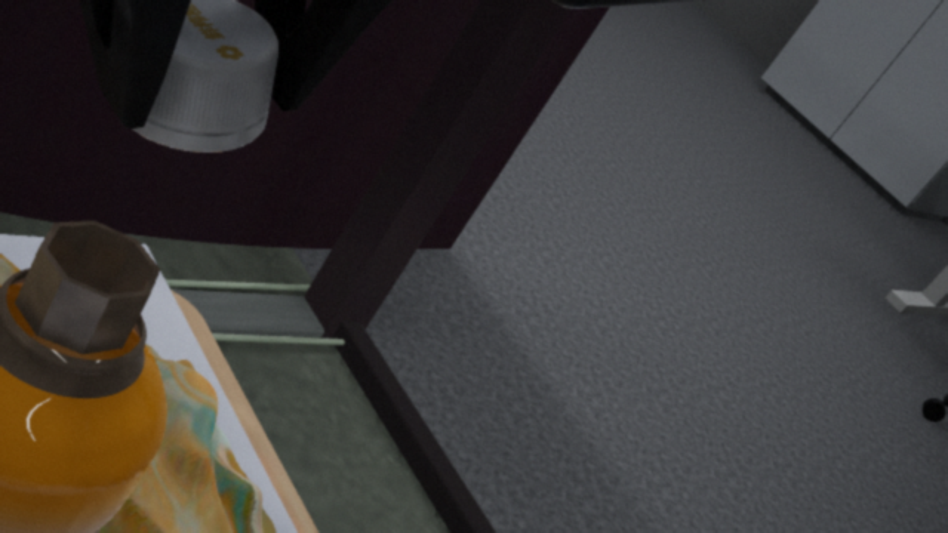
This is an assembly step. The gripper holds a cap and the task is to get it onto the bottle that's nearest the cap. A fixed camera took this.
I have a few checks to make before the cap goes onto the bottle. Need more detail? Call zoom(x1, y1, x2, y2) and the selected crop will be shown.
zoom(0, 0, 460, 460)
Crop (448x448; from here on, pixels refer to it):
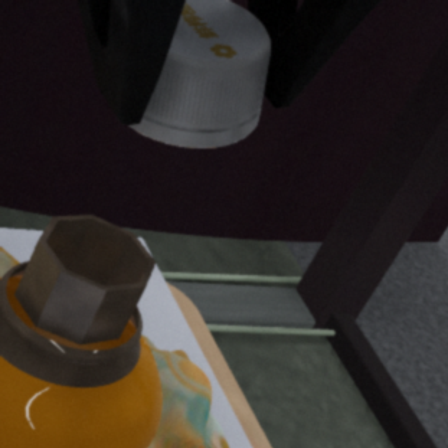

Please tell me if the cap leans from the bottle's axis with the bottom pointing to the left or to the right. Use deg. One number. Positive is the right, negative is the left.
13

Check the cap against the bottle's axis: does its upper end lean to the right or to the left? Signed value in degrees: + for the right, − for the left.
-13

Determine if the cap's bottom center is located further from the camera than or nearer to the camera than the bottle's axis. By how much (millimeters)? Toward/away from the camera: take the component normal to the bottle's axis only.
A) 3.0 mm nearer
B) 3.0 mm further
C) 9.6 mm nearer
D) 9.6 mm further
D

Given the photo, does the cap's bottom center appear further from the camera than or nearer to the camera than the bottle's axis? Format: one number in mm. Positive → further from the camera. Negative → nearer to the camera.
9.6

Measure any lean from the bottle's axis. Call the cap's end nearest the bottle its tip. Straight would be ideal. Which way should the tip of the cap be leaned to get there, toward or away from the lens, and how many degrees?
Toward the lens, 8°

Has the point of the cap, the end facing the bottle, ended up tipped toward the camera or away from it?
Away from it
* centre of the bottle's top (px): [99, 251]
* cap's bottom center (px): [185, 104]
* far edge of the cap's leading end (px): [199, 67]
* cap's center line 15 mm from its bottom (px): [195, 43]
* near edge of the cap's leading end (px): [168, 145]
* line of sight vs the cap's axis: 56°
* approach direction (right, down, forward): [-0.50, 0.74, 0.44]
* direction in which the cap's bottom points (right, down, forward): [-0.29, 0.74, 0.61]
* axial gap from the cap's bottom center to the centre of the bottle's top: 36.6 mm
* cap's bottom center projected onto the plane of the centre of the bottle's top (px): [122, 234]
